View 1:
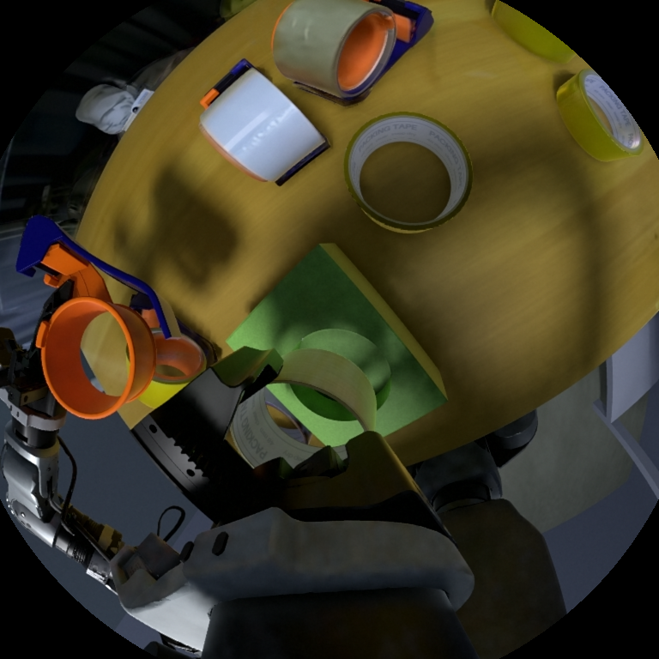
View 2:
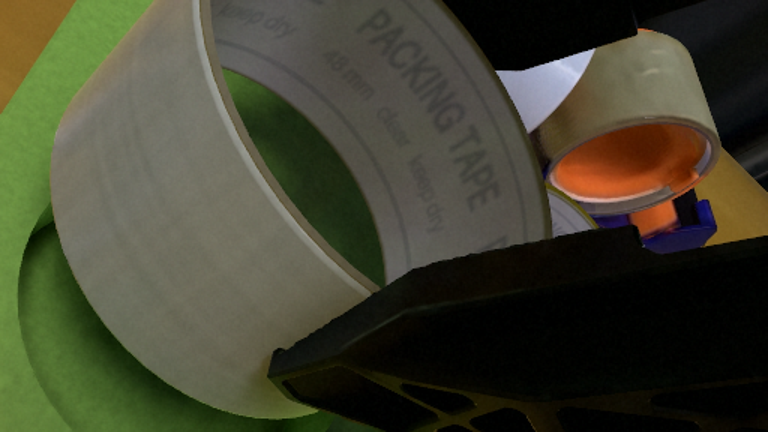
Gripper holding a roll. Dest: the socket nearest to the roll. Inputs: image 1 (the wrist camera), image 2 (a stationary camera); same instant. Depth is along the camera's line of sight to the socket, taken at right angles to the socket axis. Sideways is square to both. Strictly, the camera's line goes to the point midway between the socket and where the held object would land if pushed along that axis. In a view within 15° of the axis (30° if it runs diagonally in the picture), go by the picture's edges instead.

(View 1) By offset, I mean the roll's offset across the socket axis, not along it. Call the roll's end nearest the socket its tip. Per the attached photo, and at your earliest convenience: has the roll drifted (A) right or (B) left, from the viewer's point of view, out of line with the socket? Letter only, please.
B

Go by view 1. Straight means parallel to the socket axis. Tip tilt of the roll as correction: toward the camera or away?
As correction, the tip should be tilted 5° toward the camera.

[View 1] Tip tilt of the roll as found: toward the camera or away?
As found, the tip is tilted 5° away from the camera.

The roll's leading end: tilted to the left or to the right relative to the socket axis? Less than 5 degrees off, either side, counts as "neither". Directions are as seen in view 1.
neither

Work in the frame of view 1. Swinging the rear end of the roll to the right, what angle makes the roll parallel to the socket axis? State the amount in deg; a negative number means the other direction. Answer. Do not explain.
-1

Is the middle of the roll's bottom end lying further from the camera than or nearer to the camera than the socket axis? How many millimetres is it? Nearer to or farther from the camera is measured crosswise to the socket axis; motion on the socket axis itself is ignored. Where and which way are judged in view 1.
further, 5.2 mm

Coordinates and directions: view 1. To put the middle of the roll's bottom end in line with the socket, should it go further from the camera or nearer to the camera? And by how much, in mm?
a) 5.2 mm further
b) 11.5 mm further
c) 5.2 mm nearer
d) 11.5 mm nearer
c
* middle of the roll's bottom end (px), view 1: [316, 404]
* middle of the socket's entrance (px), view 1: [337, 379]
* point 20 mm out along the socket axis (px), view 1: [331, 394]
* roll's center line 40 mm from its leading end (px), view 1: [298, 441]
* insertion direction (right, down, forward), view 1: [0.23, -0.33, 0.92]
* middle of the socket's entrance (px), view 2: [208, 305]
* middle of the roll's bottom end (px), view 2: [250, 221]
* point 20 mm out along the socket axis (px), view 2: [252, 271]
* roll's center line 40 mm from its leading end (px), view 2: [387, 121]
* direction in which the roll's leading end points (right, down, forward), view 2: [-0.69, 0.43, 0.58]
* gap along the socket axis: 30.7 mm
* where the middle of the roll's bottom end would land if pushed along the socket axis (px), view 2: [183, 279]
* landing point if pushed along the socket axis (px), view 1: [327, 381]

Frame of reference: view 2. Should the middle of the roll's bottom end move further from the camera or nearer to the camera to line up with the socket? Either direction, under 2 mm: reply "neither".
neither
